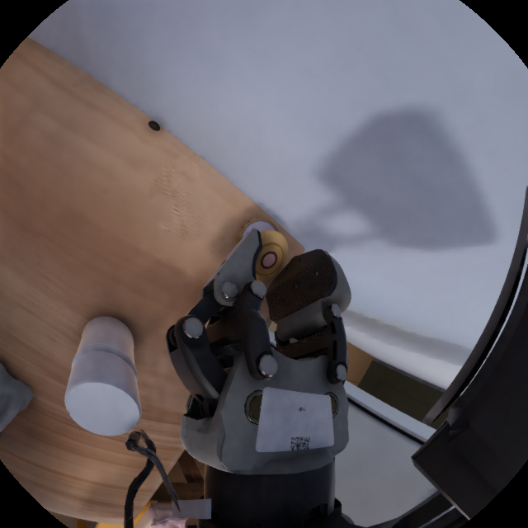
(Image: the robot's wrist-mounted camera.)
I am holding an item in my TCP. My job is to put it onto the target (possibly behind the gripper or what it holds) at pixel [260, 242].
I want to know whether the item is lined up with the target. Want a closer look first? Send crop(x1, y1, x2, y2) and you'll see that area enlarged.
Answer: crop(180, 180, 320, 320)
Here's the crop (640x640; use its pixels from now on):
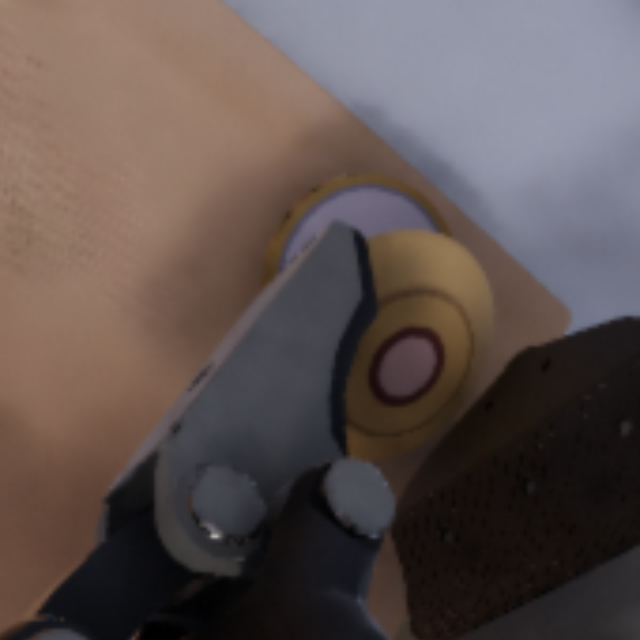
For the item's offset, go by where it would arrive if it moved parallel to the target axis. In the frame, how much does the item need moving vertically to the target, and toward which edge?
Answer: 9.2 mm, toward the top edge
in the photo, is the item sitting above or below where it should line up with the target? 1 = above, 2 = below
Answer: 2
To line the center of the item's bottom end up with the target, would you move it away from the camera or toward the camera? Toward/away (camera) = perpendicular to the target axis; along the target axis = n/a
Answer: Away
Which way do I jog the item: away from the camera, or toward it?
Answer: away
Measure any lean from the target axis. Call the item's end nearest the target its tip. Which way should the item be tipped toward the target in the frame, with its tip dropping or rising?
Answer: dropping
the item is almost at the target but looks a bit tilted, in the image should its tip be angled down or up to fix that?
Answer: its tip should be angled down.
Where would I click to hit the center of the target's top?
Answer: [368, 287]
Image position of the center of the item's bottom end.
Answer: [388, 351]
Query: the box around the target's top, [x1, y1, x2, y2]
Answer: [266, 174, 459, 399]
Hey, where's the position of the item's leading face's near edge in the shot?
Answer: [278, 333]
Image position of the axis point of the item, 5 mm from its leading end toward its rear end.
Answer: [405, 365]
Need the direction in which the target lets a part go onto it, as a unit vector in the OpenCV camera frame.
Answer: [-0.54, -0.16, 0.83]
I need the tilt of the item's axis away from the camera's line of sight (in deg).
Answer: 40 degrees
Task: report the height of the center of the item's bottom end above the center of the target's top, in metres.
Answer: 0.0199 m
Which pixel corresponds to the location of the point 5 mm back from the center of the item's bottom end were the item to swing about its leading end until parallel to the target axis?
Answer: [407, 355]
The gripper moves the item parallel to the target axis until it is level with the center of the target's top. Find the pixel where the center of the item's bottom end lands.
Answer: [322, 335]
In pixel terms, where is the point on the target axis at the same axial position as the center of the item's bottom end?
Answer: [437, 298]
